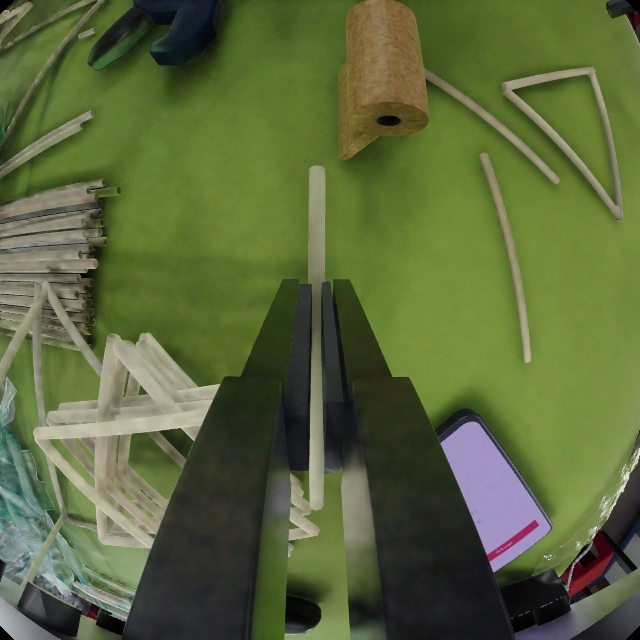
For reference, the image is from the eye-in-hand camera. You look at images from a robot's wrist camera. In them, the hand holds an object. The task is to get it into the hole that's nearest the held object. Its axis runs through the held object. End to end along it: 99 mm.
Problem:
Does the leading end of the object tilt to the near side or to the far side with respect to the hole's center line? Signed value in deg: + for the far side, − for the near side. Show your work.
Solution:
Leading end at (317, 167)
50 mm back along its center line: (316, 355)
If it were straight, that would be at (314, 351)
The difference has a component of 5.5 px to the near side
At about 1.16 px/mm, that's 5.5 / 1.16 = 4.7 mm
Its rear end leans asin(4.7 / 50) = 5° that way, so its leading end points to the far side
So: 5
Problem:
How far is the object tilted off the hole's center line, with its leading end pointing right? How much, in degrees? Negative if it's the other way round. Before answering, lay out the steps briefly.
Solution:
Leading end at (317, 167)
50 mm back along its center line: (316, 355)
If it were straight, that would be at (314, 351)
The difference has a component of 3.9 px right
At about 3.72 px/mm, that's 3.9 / 3.72 = 1.0 mm
Its rear end leans asin(1.0 / 50) = 1° that way, so its leading end points left
So: -1
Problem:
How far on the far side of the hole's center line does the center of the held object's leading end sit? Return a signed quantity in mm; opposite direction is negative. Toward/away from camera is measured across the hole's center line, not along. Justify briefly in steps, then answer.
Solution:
Leading end at (317, 167), hole at (388, 120)
Gap along the axis ≈ 16.8 mm
Pushed straight in, it lands at (318, 114)
Its miss has a component of 6.0 px to the near side
Scale that way ≈ 1.54 px/mm
Offset = 6.0 / 1.54 = 3.9 mm
So: -3.9
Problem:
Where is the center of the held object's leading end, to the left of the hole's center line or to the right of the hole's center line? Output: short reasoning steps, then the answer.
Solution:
Leading end at (317, 167), hole at (388, 120)
Gap along the axis ≈ 16.8 mm
Pushed straight in, it lands at (318, 114)
Its miss has a component of 70.8 px left
Scale that way ≈ 3.55 px/mm
Offset = 70.8 / 3.55 = 19.9 mm
So: left
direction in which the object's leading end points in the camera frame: [0.00, -1.00, -0.09]
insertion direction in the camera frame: [0.01, -0.98, -0.18]
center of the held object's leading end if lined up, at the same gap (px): (390, 173)
